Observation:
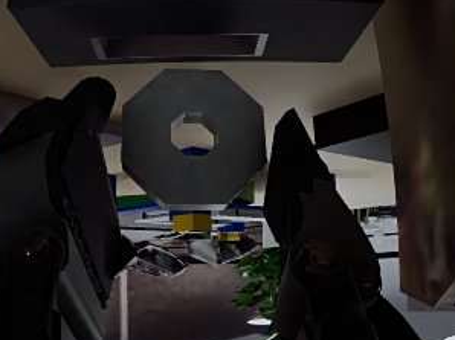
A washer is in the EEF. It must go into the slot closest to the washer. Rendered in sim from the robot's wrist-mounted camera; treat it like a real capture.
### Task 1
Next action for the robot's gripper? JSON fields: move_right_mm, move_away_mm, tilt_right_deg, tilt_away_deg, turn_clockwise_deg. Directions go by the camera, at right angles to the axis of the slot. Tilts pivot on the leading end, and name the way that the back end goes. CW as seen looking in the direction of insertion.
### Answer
{"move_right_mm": -3.5, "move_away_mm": -10.2, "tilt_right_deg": 0, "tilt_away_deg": 5, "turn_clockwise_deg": -5}
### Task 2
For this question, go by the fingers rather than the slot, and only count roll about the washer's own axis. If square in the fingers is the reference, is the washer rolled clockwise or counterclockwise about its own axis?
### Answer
Clockwise
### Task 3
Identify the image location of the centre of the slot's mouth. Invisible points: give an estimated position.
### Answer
(179, 46)
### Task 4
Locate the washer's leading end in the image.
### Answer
(191, 75)
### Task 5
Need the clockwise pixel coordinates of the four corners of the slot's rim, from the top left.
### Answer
(97, 38), (259, 34), (254, 54), (106, 58)
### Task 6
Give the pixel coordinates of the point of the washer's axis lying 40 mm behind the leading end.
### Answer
(194, 207)
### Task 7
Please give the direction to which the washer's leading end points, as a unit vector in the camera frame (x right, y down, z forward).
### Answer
[-0.01, -0.96, 0.28]
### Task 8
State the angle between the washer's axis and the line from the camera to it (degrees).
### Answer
62.4°
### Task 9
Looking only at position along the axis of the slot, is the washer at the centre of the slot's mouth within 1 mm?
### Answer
No
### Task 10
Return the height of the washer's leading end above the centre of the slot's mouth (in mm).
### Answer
5 mm
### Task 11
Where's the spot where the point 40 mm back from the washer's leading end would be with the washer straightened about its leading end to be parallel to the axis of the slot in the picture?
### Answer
(194, 209)
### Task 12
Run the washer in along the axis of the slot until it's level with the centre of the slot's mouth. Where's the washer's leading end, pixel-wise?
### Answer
(191, 60)
